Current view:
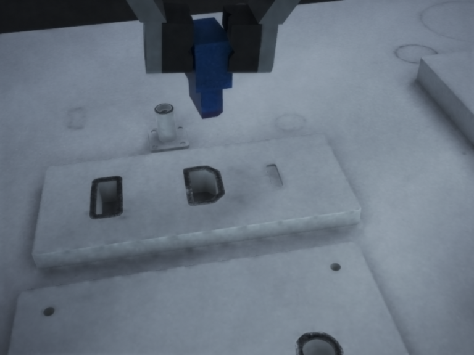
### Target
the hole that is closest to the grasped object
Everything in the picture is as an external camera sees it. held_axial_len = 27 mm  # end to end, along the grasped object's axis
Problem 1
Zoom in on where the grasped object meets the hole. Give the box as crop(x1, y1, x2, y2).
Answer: crop(140, 20, 410, 290)
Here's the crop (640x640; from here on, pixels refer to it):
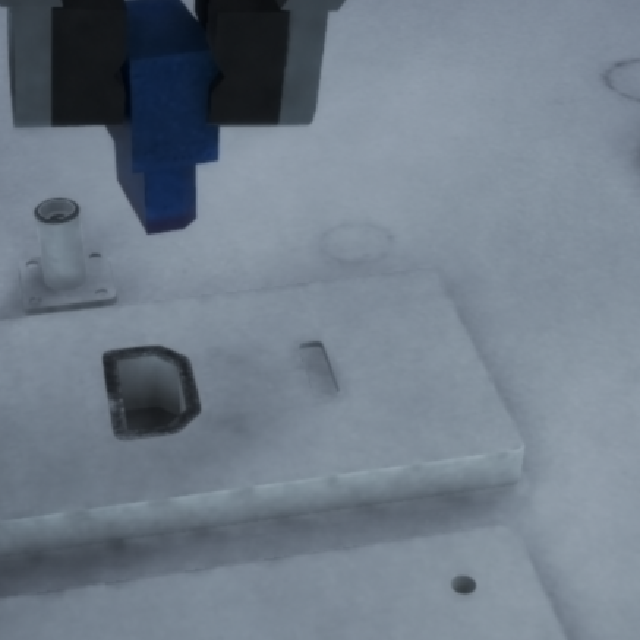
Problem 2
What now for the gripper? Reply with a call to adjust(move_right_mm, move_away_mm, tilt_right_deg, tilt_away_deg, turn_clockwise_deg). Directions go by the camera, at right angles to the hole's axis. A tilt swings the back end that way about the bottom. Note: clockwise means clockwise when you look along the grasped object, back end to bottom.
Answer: adjust(-3.4, -2.4, -2, -2, 0)
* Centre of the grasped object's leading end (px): (158, 202)
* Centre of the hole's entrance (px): (151, 389)
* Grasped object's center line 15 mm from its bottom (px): (153, 109)
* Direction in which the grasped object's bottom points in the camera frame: [0.01, 0.80, 0.60]
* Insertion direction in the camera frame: [0.03, 0.78, 0.63]
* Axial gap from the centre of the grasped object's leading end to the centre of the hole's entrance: 33.6 mm
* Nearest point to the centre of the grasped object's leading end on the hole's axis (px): (135, 213)
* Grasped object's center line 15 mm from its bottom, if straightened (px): (151, 111)
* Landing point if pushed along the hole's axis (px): (171, 378)
